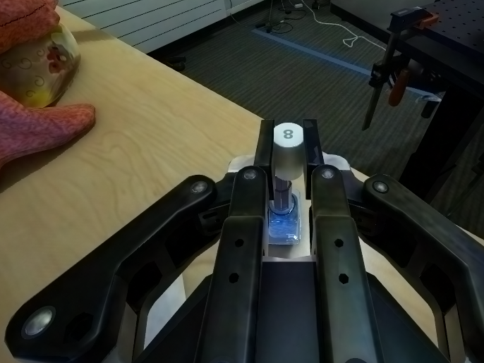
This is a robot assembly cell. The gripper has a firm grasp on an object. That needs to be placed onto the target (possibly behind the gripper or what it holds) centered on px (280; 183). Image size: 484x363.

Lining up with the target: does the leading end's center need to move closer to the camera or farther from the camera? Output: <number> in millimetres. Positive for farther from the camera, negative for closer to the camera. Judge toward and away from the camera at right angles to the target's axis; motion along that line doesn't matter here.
2

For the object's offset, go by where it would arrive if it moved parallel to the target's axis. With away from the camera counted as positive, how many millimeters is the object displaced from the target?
-2 mm

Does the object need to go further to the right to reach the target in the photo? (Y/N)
N

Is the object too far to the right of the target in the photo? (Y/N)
Y

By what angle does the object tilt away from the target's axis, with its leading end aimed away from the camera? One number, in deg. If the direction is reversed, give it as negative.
-1

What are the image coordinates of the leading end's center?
(288, 167)

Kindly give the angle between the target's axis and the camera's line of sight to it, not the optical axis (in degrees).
32 degrees

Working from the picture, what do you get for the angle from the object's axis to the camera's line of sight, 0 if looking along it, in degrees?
36 degrees

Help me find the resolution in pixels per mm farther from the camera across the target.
1.4

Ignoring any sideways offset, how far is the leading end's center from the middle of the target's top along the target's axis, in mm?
20 mm

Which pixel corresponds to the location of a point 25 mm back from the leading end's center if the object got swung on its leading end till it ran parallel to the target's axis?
(288, 137)

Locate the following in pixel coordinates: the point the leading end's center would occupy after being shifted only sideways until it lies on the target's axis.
(280, 164)

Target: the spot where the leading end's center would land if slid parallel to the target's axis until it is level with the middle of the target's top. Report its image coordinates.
(288, 186)

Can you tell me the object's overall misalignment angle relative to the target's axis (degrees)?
1 degree
